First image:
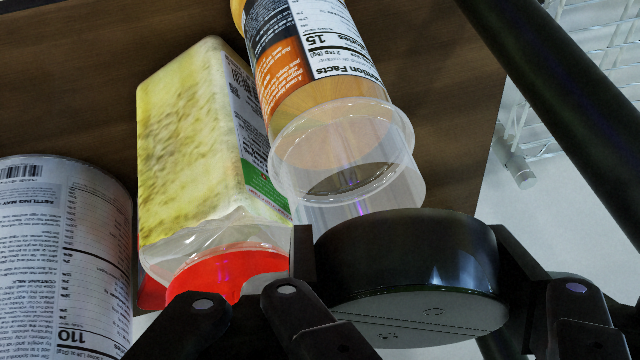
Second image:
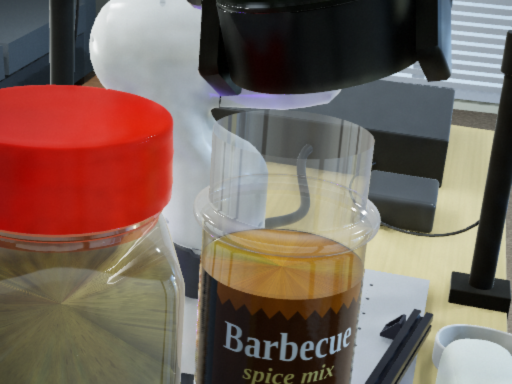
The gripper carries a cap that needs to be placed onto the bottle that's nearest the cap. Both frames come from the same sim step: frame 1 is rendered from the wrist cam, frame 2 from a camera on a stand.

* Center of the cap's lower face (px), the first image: (402, 250)
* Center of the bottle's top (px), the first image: (344, 163)
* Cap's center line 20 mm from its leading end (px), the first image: (408, 315)
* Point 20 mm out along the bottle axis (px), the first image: (360, 206)
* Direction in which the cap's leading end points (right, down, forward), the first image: [-0.01, -0.85, 0.53]
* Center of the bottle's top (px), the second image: (288, 201)
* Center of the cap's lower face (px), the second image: (327, 59)
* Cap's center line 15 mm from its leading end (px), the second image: (319, 6)
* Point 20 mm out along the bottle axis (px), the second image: (294, 135)
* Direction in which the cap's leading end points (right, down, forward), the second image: [0.18, 0.89, 0.41]
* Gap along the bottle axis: 42.0 mm
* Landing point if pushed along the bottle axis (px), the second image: (313, 200)
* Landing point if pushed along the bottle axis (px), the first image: (363, 152)
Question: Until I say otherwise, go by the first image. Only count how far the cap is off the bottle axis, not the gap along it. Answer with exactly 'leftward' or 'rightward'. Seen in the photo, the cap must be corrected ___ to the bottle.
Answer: leftward
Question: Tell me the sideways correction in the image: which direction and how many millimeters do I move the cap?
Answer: Left, 7.5 mm
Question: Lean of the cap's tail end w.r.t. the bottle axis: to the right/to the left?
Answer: Left
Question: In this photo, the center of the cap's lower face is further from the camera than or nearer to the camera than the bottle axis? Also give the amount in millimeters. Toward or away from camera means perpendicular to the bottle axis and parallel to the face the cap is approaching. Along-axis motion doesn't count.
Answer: Nearer, 2.2 mm
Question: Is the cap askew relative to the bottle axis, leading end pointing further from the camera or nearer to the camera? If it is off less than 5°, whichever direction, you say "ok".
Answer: ok
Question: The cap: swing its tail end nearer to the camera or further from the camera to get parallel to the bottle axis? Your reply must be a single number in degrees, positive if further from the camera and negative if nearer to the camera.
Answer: -4
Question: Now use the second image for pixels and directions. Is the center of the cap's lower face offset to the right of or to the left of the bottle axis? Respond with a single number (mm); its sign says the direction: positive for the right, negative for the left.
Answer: 7.3
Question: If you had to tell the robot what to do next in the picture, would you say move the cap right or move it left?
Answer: I'd say move it left.
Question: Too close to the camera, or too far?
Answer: Too far.
